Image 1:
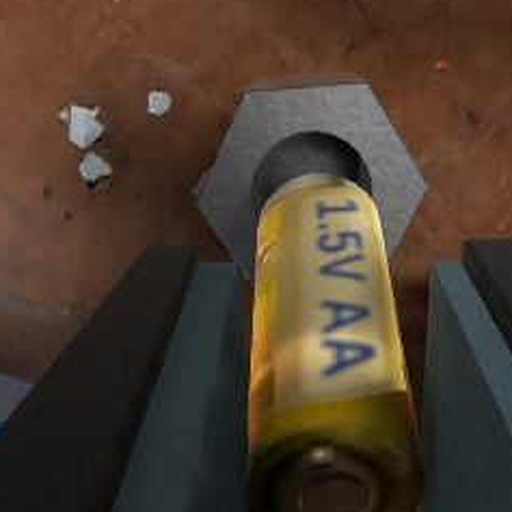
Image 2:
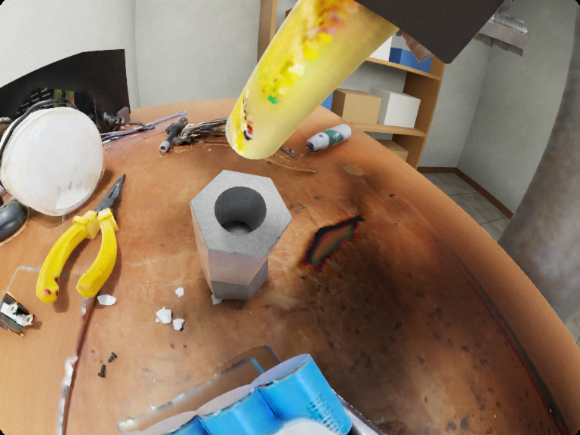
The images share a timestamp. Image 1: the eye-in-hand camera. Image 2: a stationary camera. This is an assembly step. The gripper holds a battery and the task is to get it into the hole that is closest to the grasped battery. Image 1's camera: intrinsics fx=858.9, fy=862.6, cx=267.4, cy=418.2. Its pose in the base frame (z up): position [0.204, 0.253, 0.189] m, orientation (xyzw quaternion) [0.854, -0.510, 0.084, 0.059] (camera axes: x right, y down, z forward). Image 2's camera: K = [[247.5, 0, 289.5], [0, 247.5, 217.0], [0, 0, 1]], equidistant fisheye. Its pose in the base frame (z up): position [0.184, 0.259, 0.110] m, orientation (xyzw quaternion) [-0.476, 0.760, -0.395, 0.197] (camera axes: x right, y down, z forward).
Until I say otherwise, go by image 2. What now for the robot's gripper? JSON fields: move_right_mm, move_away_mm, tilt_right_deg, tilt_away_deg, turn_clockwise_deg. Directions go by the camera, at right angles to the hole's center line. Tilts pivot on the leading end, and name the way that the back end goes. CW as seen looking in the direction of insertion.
{"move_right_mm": 1.4, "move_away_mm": -0.9, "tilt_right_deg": -14, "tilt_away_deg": 8, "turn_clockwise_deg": 0}
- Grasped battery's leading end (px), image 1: (318, 228)
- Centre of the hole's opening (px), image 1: (311, 195)
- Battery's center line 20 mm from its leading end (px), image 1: (324, 322)
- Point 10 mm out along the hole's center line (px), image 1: (313, 207)
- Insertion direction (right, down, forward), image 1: [0.02, -0.40, 0.91]
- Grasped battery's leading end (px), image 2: (254, 135)
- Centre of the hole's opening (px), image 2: (241, 209)
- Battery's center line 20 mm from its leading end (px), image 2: (297, 76)
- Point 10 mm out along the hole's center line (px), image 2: (245, 193)
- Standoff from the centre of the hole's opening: 33.3 mm
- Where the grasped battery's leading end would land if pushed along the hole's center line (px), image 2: (238, 206)
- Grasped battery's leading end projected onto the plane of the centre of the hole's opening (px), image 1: (312, 184)
